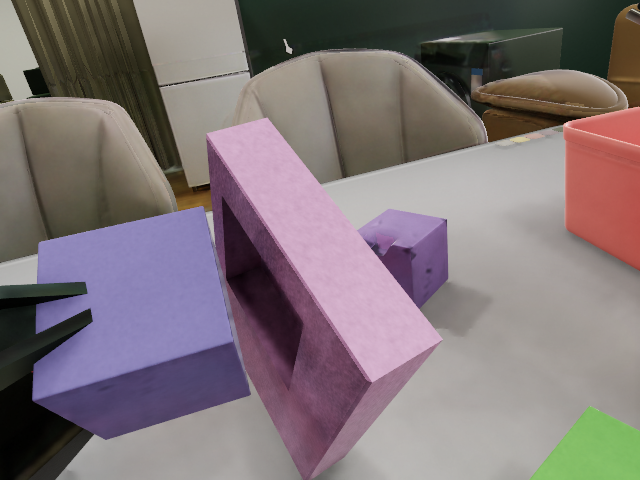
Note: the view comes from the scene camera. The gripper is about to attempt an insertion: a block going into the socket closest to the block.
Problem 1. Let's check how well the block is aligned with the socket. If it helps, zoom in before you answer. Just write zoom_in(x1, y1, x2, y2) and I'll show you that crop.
zoom_in(20, 60, 370, 410)
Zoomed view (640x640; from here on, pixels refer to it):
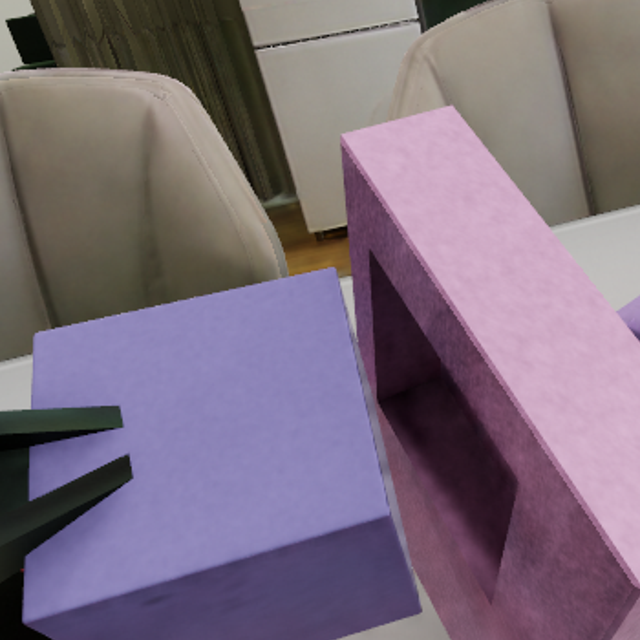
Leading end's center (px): (380, 445)
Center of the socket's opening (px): (433, 434)
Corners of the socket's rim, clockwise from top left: (367, 241), (520, 484), (491, 605), (377, 401)
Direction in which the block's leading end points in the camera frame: [0.95, -0.23, 0.20]
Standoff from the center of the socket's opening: 12 mm
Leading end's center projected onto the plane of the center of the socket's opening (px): (427, 425)

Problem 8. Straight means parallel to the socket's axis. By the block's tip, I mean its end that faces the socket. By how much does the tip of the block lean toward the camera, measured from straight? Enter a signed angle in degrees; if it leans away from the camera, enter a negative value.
12°

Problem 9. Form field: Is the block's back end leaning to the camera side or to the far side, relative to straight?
The back end leans 12° to the far side.

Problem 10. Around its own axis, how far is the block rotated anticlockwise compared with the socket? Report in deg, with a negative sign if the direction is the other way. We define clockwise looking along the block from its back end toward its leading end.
0

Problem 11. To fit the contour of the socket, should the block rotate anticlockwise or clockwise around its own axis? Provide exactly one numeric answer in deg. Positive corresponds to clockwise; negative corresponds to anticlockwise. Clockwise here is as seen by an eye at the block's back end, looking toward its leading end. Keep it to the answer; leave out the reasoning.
0

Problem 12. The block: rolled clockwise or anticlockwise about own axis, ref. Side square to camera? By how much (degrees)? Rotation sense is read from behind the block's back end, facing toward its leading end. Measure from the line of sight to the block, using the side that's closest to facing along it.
27 degrees anticlockwise

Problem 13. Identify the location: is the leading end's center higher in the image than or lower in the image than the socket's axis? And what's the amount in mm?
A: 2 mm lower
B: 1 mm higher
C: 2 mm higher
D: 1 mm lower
C

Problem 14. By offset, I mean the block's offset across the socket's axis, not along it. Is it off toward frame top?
Yes

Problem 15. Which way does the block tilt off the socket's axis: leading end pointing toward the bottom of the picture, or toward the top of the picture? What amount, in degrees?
9 degrees down

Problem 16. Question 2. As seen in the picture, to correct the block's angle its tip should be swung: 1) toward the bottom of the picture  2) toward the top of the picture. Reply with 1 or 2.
2
